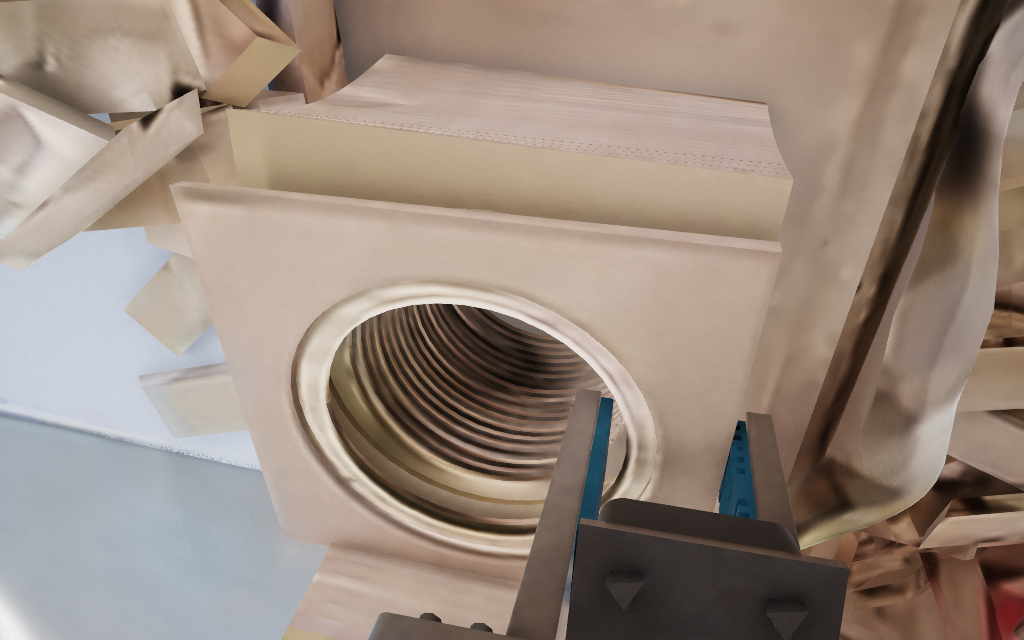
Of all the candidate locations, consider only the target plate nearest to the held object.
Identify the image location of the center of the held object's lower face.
[473, 421]

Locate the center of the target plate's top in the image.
[484, 375]

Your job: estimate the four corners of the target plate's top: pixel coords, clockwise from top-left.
[223, 106], [797, 178], [687, 583], [287, 498]

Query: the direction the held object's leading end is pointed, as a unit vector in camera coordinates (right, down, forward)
[0.21, -0.62, 0.76]

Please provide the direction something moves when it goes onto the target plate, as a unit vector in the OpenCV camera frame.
[0.22, -0.53, 0.82]

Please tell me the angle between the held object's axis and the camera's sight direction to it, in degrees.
49°

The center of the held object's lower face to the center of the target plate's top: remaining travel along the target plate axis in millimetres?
9.4 mm

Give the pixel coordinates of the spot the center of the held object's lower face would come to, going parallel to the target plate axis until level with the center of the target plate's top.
[482, 398]

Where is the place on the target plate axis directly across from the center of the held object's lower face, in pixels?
[475, 397]

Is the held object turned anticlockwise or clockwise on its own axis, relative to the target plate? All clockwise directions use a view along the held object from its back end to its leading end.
anticlockwise

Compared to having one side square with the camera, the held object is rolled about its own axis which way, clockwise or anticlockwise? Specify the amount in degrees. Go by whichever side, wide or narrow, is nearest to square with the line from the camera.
anticlockwise, 16°

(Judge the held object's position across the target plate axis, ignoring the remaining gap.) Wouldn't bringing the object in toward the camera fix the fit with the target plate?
Yes

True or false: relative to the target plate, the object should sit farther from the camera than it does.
False

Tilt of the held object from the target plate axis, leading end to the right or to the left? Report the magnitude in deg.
left, 2°

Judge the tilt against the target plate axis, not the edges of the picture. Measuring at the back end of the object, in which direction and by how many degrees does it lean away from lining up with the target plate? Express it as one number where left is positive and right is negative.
-2°

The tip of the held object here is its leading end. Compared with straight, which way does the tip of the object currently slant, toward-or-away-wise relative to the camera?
Toward the camera

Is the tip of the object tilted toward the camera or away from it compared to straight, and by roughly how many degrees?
Toward the camera, 6°
